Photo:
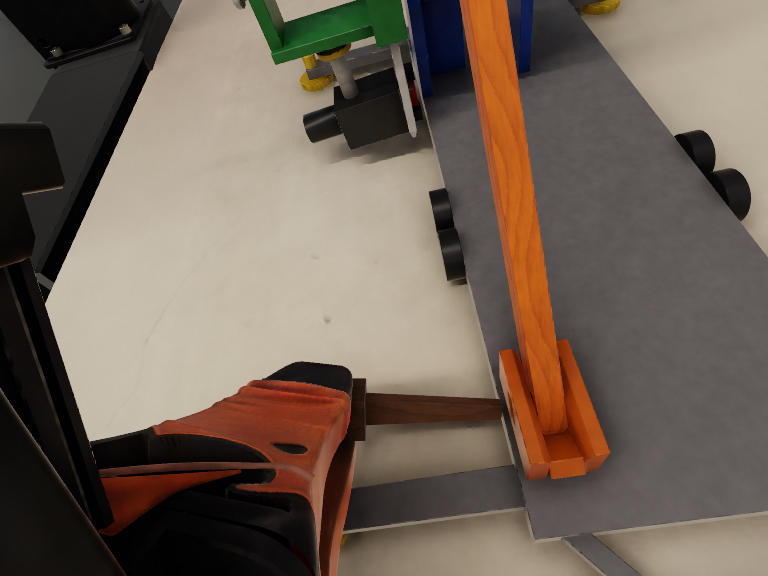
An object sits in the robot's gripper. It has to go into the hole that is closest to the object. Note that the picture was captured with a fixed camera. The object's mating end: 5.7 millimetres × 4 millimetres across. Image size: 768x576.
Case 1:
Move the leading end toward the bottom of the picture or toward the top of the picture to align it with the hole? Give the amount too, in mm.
0 mm
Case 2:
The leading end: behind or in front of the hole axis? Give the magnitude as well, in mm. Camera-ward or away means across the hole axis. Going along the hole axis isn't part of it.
Unclear from this view: probably between 8 mm in front and 6 mm behind. A closer look or another angle would help.
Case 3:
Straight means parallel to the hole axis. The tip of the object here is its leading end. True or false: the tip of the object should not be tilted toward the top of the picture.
False
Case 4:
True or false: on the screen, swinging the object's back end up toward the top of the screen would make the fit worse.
True
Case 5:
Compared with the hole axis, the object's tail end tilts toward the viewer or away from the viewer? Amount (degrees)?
10° toward
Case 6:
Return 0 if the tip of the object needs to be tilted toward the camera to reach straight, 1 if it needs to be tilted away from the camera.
0
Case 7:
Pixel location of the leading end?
(500, 409)
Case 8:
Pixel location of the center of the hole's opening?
(511, 408)
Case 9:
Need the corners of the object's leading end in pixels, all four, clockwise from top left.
(499, 398), (502, 406), (501, 420), (498, 411)
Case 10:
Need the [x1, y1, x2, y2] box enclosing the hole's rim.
[507, 391, 516, 425]
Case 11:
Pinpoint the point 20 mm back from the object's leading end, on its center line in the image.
(433, 409)
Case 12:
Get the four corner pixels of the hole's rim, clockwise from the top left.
(507, 391), (511, 399), (516, 425), (512, 416)
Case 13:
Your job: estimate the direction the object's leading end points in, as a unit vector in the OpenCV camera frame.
[1.00, 0.00, -0.02]
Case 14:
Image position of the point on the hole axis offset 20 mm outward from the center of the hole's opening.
(445, 420)
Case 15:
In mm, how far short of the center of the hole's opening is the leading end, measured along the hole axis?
3 mm
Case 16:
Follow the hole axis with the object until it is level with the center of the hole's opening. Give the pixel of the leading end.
(511, 407)
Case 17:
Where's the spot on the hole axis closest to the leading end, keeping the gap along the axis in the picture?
(500, 410)
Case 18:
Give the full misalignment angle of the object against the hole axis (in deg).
14
